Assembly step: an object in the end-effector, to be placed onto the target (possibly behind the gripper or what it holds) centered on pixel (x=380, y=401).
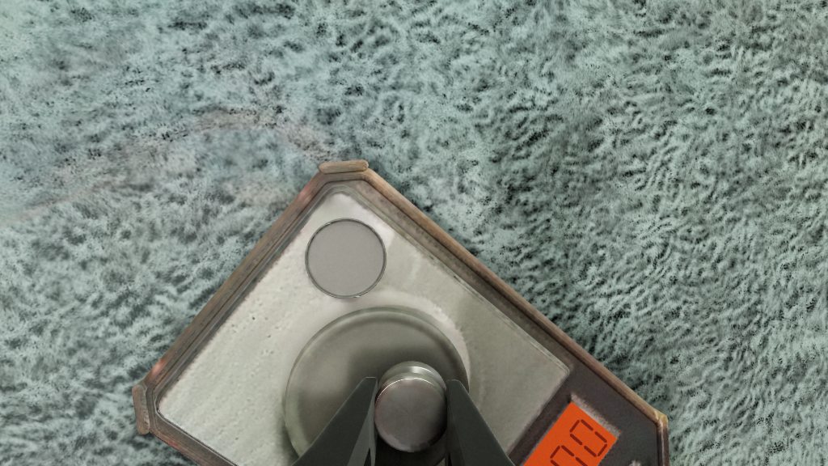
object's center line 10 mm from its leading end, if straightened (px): (420, 413)
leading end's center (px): (411, 395)
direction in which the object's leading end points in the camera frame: [0.02, -0.05, 1.00]
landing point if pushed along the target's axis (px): (409, 389)
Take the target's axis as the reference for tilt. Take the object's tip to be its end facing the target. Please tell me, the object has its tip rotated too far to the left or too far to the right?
Too far to the right.
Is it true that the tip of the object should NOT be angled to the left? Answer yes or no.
no
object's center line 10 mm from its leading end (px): (410, 413)
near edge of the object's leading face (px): (401, 361)
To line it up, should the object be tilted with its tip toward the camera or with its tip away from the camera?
Tilt it 5° with its tip toward the camera.
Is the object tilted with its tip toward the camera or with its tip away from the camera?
It's tilted 5° with its tip away from the camera.
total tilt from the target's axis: 12°
